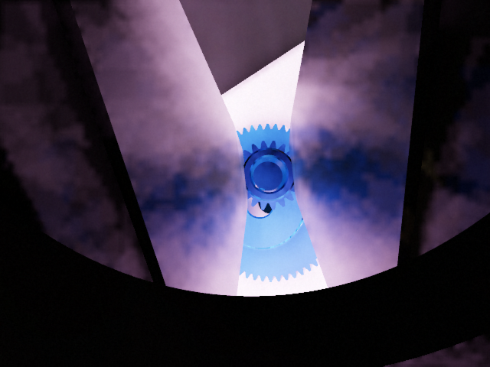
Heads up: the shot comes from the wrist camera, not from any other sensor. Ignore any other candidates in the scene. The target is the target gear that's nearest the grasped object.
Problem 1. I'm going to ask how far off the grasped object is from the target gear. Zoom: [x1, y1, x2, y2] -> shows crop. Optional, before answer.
[140, 70, 360, 290]
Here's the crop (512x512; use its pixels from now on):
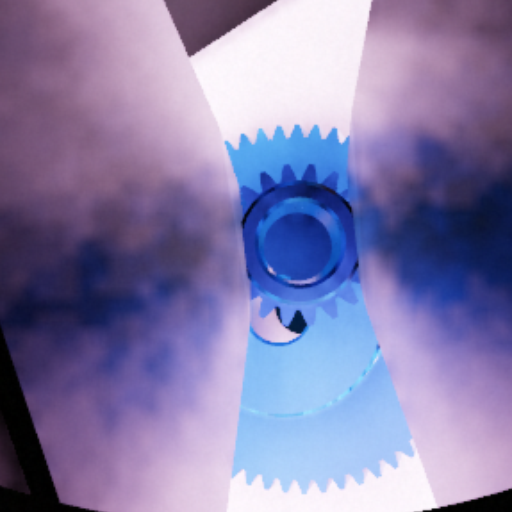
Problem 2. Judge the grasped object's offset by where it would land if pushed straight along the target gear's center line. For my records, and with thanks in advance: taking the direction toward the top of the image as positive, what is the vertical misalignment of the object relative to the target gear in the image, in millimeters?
+10 mm
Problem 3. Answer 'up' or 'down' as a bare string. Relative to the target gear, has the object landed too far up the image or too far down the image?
up
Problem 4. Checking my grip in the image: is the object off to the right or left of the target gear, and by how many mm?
Right, 4 mm
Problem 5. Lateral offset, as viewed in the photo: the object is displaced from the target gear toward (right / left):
Right
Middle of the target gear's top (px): (277, 310)
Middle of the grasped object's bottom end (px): (297, 246)
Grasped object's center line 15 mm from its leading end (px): (299, 244)
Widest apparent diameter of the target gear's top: 215 px
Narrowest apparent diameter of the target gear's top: 208 px
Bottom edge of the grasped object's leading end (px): (297, 321)
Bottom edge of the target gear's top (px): (277, 418)
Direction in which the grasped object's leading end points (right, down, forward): [0.05, 0.00, 1.00]
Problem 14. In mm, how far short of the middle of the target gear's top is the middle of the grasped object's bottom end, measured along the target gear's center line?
Can't tell exactly when looking along the axis: about 3 to 16 mm. A side view would help.
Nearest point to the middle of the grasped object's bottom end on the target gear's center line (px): (270, 311)
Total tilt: 12 deg
